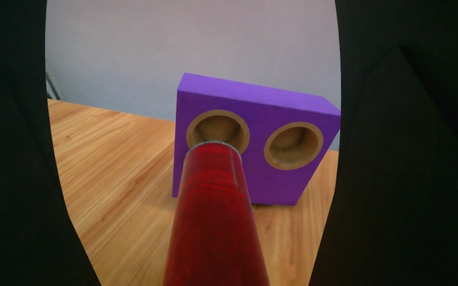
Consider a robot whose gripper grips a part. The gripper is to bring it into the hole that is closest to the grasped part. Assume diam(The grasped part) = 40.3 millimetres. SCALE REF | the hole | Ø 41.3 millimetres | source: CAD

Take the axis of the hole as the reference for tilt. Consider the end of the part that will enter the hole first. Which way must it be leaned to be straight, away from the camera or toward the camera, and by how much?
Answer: Toward the camera, 4.4°

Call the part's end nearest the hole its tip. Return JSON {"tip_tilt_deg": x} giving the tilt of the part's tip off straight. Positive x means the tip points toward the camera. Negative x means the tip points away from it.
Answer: {"tip_tilt_deg": -4.4}

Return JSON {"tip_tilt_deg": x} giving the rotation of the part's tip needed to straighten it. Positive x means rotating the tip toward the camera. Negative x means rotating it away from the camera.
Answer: {"tip_tilt_deg": 4.4}

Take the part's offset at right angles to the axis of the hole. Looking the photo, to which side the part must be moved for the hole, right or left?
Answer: Right

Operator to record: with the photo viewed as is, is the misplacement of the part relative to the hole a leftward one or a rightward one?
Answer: Leftward

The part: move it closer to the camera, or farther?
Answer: Closer
